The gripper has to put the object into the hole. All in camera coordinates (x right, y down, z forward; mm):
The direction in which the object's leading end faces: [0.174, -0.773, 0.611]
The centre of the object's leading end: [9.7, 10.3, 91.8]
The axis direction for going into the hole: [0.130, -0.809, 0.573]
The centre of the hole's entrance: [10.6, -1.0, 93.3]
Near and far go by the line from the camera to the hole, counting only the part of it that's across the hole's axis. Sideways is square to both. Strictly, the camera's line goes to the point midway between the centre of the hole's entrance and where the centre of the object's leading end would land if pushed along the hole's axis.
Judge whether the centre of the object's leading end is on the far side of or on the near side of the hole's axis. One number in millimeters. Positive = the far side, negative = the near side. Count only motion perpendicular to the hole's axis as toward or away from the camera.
5.3

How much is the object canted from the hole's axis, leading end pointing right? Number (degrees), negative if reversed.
2

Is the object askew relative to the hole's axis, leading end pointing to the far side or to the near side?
far side
